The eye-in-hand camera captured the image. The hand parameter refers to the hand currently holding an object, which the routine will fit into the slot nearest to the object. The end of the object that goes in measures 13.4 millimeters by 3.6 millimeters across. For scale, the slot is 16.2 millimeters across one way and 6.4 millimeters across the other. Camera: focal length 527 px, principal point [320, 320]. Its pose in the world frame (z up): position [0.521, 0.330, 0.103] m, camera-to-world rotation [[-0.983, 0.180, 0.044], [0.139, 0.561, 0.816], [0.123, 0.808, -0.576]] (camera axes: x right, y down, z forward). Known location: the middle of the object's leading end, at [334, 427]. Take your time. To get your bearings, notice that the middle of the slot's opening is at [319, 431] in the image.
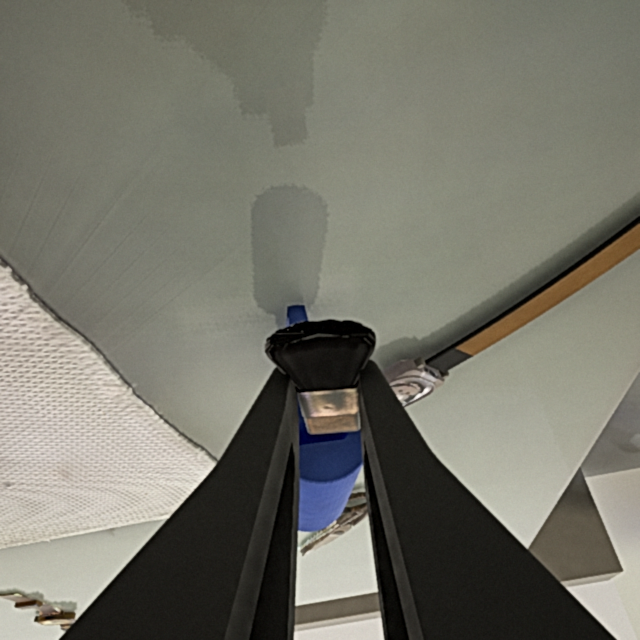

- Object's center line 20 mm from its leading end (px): [327, 386]
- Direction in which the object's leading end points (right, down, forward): [0.09, 0.57, 0.82]
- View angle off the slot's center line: 25°
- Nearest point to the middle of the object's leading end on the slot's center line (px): [328, 391]
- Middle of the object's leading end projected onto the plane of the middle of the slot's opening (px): [324, 463]
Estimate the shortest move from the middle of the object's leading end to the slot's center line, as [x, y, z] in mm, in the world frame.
[0.1, 0.0, -9.2]
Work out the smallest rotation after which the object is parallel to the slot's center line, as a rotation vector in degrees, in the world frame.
[0, 0, -11]
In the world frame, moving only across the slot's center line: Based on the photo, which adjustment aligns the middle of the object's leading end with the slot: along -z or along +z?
-z
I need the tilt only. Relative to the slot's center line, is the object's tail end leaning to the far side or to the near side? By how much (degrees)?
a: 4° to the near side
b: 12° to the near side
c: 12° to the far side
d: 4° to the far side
a
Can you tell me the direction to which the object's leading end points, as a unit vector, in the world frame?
[0.05, 1.00, 0.00]
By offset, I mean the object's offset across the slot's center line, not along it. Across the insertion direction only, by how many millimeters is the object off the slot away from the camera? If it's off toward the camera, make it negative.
-9 mm
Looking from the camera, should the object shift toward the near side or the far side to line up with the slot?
Far side
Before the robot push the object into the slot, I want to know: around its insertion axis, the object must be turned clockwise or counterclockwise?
Counterclockwise
